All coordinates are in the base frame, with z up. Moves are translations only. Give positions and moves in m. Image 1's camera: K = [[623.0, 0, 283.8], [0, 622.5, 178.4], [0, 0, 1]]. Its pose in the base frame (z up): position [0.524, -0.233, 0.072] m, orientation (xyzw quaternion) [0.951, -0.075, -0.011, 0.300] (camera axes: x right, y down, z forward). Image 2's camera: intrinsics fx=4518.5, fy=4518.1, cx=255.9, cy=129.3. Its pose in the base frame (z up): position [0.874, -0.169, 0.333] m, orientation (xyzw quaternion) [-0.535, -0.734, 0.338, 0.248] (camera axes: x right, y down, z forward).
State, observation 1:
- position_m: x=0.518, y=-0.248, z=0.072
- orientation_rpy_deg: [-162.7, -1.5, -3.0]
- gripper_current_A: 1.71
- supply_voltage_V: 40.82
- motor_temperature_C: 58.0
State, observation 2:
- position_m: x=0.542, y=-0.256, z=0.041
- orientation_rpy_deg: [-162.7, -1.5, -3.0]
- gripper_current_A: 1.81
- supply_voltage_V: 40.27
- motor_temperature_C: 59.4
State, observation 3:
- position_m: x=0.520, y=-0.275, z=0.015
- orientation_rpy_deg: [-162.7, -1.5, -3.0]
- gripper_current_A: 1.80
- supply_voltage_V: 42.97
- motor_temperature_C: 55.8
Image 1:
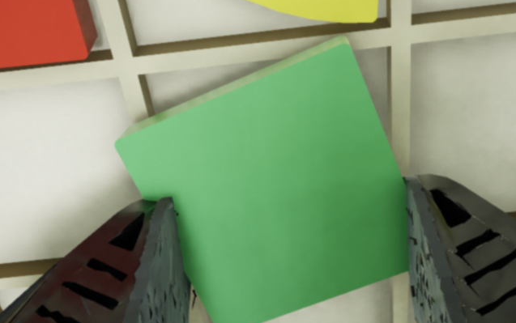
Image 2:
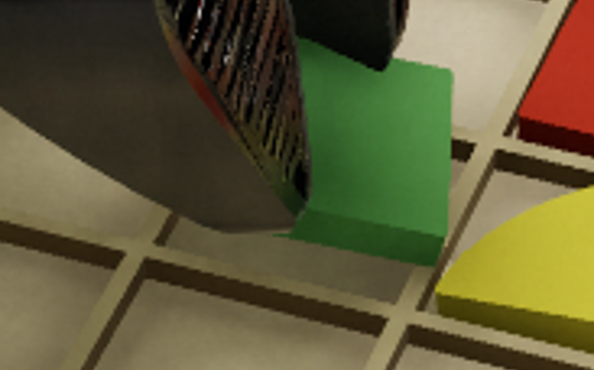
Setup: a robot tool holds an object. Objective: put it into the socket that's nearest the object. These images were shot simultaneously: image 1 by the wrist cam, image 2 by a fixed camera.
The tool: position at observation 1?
x=0.518, y=-0.248, z=0.072
